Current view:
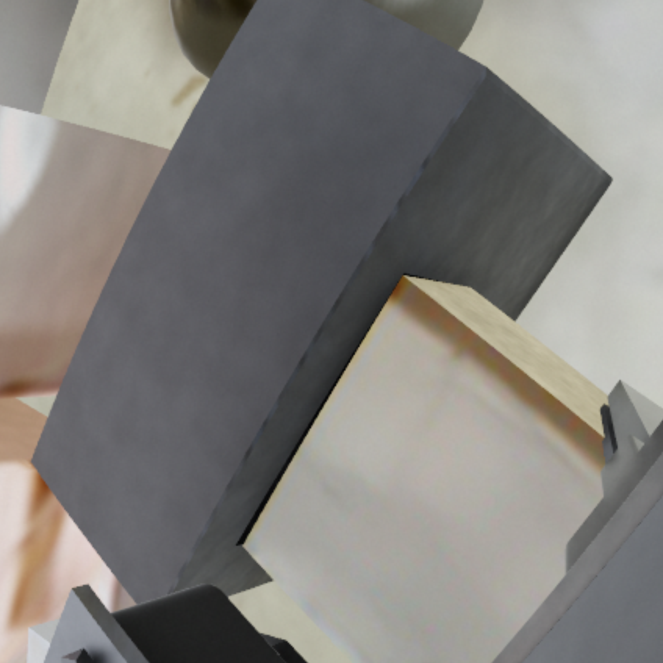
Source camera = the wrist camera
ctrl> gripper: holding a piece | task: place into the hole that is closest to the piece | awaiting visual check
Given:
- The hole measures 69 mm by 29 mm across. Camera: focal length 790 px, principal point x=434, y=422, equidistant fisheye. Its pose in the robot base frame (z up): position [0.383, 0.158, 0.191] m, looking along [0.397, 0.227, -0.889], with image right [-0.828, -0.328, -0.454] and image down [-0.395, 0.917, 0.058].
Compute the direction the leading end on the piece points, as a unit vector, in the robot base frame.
[0.97, -0.26, -0.01]
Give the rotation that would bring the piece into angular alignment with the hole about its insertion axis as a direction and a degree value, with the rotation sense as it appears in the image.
clockwise 2 deg
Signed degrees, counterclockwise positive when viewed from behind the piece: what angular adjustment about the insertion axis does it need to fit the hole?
-2
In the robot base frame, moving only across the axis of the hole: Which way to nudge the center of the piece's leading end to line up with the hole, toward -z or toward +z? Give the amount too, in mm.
-z, 0.4 mm
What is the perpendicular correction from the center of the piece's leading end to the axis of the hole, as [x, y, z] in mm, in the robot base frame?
[0.2, 0.6, -0.4]
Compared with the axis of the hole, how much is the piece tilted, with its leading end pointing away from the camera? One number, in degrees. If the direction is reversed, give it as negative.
1
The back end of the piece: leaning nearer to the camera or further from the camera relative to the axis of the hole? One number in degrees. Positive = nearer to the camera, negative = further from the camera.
1
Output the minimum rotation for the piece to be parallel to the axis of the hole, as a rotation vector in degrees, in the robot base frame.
[0, -1, 0]
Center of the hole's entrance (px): x=351, y=417
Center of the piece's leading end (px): x=354, y=417
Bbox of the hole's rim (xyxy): [235, 273, 469, 546]
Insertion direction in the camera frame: [-0.71, -0.63, 0.32]
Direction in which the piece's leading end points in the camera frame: [-0.71, -0.62, 0.33]
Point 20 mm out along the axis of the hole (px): x=417, y=478
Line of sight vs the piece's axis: 66 deg
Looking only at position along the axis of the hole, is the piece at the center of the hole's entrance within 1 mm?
Yes
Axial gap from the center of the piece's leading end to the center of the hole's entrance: 0.9 mm
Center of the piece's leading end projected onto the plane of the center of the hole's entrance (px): x=351, y=414
